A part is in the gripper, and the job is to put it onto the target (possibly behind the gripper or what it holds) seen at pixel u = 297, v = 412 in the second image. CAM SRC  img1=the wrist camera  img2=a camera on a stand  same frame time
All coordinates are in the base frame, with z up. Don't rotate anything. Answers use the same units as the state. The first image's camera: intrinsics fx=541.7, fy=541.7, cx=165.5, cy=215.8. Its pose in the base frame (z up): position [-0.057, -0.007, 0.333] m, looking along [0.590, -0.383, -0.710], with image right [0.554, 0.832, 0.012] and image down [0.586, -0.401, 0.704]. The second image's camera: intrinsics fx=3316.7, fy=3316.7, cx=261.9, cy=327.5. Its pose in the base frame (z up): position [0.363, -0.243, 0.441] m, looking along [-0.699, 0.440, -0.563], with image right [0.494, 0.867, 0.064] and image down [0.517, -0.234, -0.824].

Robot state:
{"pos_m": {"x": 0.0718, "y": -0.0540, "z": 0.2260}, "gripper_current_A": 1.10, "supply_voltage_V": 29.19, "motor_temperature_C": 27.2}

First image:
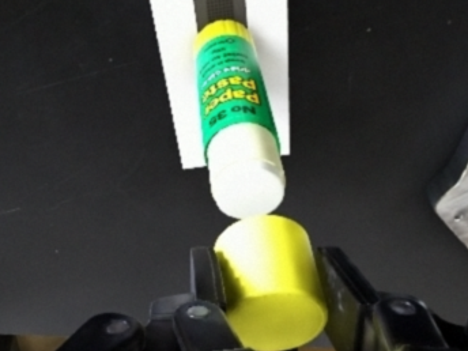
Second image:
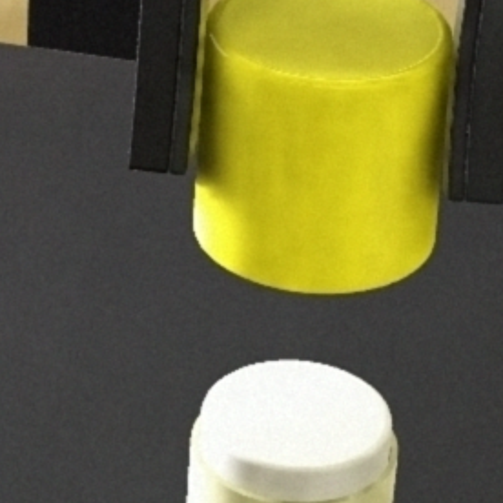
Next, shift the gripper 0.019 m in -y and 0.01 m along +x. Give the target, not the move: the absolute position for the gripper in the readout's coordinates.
{"x": 0.0818, "y": -0.0730, "z": 0.2260}
